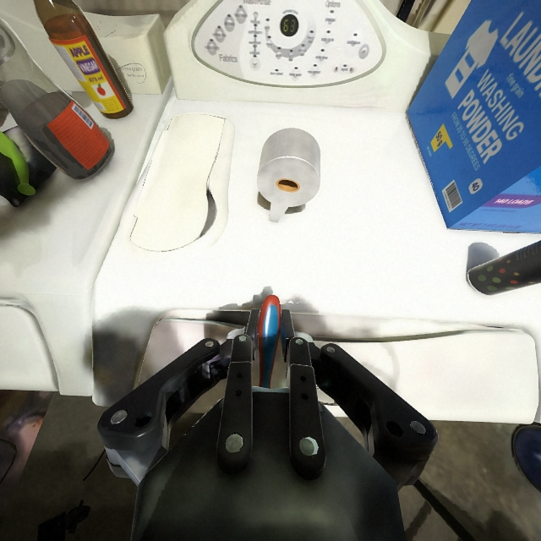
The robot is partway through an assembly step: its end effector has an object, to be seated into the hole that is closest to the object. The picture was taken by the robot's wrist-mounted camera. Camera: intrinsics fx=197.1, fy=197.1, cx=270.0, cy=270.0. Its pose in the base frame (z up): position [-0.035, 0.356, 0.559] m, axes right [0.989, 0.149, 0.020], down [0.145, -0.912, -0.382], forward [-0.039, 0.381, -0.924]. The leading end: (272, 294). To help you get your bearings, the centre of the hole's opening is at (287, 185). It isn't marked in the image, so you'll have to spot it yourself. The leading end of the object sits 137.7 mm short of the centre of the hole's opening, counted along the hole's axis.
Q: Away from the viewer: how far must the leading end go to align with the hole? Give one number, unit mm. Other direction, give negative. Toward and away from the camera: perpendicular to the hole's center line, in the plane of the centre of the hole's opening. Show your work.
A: Leading end at (272, 294), hole at (287, 185)
Gap along the axis ≈ 137.7 mm
Pushed straight in, it lands at (285, 177)
Its miss has a component of 8.0 px toward the viewer
Scale that way ≈ 0.69 px/mm
Offset = 8.0 / 0.69 = 11.6 mm
Final answer: 11.6
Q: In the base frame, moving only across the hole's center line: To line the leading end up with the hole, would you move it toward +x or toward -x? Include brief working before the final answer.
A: Move to the right ≈ 4.2 mm, along [1.00, 0.04, 0.02]
Move away from the viewer ≈ 11.6 mm, along [0.02, 0.00, -1.00]
x: 4.2 × 1.0 + 11.6 × 0.02 = 4.4 mm
Final answer: +x
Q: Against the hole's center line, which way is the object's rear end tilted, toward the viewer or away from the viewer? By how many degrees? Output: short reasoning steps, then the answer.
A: If it were straight, the object would be seen about 74° from end-on
It's seen about 91° from end-on
Its rear end leans 91 - 74 = 17° away from the viewer, so its leading end points toward the viewer
Final answer: Away, 17°
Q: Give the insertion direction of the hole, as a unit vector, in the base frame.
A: [-0.04, 1.00, 0.00]
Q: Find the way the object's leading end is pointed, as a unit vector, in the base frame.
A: [-0.05, 0.95, 0.29]
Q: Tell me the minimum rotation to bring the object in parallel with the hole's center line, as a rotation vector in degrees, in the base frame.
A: [-17, -1, 0]
